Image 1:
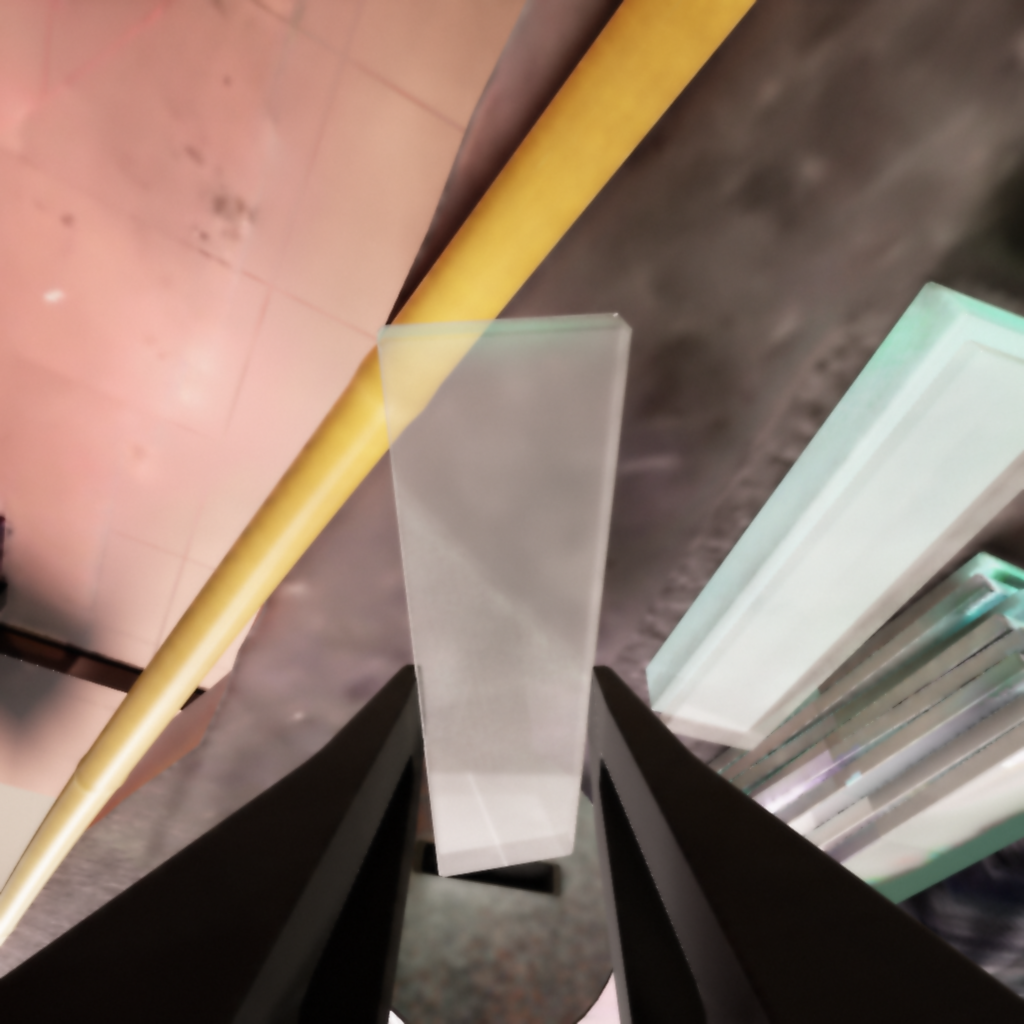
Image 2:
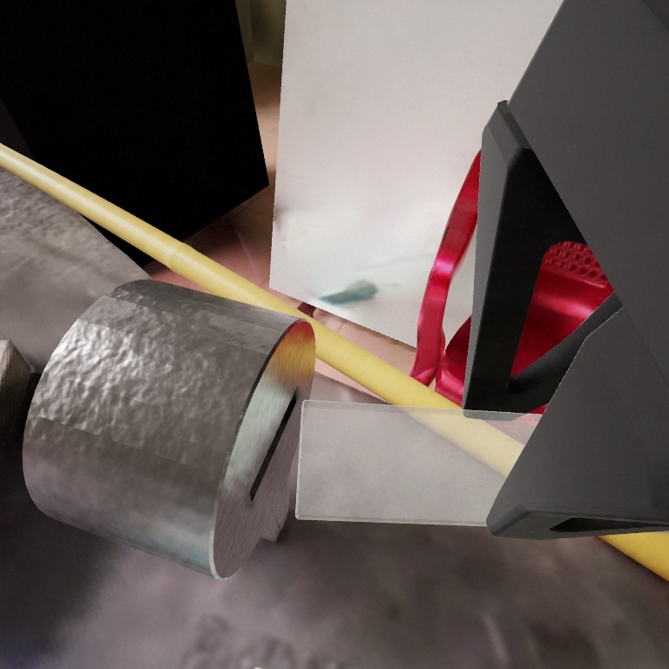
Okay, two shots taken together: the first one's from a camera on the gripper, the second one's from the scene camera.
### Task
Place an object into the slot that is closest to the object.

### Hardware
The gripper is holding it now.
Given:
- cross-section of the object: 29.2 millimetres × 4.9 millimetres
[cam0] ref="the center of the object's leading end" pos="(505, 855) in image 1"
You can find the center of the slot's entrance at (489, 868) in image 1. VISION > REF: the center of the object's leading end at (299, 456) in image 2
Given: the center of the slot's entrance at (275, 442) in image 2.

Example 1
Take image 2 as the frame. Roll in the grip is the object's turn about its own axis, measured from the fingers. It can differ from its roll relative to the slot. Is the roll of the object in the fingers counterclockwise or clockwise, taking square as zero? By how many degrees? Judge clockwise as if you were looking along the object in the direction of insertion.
Counterclockwise, 9.9°
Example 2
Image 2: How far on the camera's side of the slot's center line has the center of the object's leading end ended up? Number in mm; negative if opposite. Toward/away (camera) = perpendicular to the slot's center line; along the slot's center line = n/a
+0.5
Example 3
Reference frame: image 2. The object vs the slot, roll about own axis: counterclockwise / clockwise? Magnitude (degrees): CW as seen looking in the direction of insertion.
Counterclockwise, 11.0°
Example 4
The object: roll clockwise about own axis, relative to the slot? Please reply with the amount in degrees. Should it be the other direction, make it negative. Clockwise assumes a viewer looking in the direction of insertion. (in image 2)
-11.0
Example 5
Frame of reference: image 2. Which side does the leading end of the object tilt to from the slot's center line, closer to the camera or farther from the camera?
Closer
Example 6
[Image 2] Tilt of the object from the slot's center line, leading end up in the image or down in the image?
Down
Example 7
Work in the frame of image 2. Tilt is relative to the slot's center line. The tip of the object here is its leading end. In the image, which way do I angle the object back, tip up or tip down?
Tip up
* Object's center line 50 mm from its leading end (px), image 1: (505, 705)
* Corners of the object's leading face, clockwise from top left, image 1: (437, 855), (568, 833), (573, 855), (439, 878)
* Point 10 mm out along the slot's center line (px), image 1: (502, 849)
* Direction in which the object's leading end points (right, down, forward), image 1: [-0.01, 0.82, 0.58]
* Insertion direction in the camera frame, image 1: [-0.30, 0.73, 0.61]
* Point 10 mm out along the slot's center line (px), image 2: (311, 453)
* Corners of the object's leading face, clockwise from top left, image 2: (302, 398), (295, 516), (295, 519), (301, 405)
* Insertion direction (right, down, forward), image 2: [-0.95, -0.25, 0.17]
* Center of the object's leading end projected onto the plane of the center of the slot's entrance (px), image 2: (272, 448)
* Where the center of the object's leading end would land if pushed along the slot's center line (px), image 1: (496, 868)
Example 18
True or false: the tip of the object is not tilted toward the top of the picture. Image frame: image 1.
True
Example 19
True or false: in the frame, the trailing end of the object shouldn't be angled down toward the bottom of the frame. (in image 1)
False
